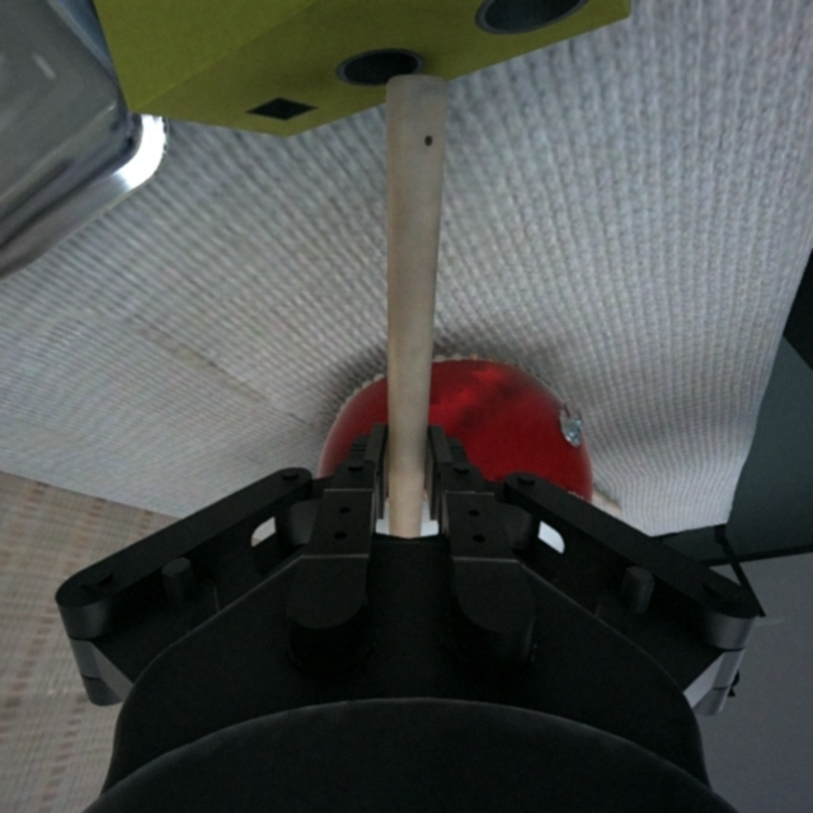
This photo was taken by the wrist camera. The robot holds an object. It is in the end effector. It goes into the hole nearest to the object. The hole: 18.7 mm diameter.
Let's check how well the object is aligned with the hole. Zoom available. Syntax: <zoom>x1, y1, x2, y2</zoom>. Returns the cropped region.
<zoom>260, 0, 570, 310</zoom>
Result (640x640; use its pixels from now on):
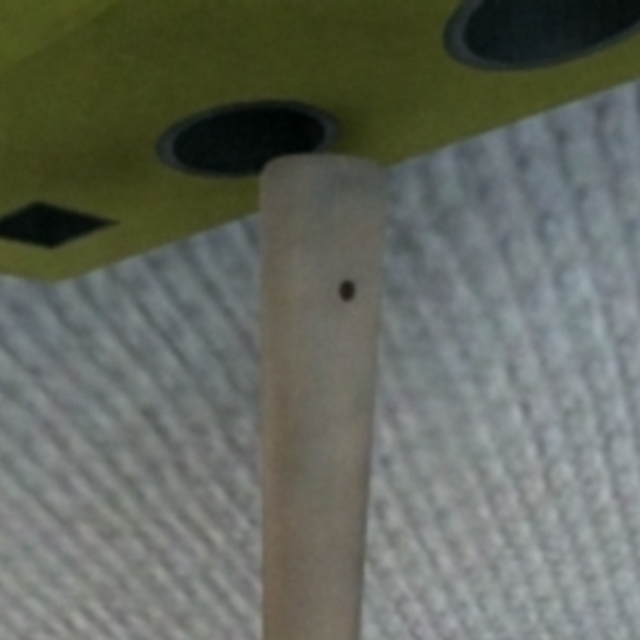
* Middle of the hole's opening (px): (248, 142)
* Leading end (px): (324, 159)
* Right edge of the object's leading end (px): (387, 161)
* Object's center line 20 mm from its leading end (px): (319, 355)
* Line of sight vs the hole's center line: 73 degrees
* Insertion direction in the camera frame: [-0.10, -0.91, -0.40]
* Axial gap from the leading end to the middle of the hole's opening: 3 mm
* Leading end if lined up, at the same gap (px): (252, 177)
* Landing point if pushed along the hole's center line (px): (321, 123)
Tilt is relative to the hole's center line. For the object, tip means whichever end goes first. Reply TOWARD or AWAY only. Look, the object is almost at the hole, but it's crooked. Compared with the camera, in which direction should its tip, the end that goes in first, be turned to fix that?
AWAY
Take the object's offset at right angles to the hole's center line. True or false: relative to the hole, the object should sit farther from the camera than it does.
True
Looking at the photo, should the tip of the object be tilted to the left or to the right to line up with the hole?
To the left.
